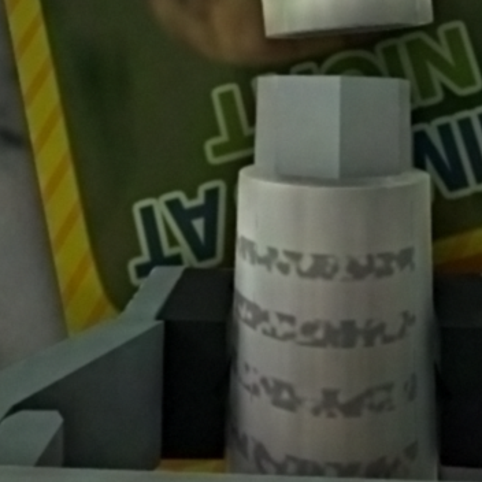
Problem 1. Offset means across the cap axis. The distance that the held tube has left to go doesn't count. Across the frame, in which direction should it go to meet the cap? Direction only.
right
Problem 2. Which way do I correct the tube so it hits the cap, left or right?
right
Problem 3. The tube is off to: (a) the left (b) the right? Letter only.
a
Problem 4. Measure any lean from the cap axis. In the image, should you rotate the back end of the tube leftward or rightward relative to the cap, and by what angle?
Rightward, 6°
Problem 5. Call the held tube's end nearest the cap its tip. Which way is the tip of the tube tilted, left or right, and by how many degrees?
Right, 6 degrees
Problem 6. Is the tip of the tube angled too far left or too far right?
Too far right
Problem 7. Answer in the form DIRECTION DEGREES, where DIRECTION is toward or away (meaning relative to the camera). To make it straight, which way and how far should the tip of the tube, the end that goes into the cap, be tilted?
toward 5
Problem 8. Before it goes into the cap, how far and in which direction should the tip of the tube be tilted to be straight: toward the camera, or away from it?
5° toward the camera
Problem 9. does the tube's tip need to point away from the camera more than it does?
no
